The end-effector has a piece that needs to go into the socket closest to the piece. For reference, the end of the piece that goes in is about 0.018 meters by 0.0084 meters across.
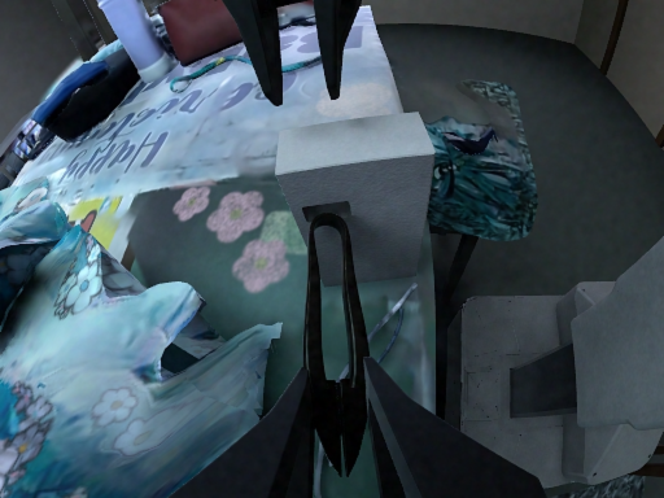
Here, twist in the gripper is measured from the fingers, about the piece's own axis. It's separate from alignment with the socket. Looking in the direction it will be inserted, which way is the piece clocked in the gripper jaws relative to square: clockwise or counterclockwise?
Clockwise

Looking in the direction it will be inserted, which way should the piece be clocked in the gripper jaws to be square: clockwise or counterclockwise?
Counterclockwise

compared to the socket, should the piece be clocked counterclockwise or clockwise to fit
counterclockwise

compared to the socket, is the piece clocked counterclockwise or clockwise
clockwise

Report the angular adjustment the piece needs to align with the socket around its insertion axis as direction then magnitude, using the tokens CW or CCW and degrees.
CCW 18

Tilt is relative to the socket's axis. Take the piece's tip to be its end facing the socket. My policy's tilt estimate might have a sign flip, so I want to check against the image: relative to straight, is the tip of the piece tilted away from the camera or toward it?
The tip is tilted toward the camera.
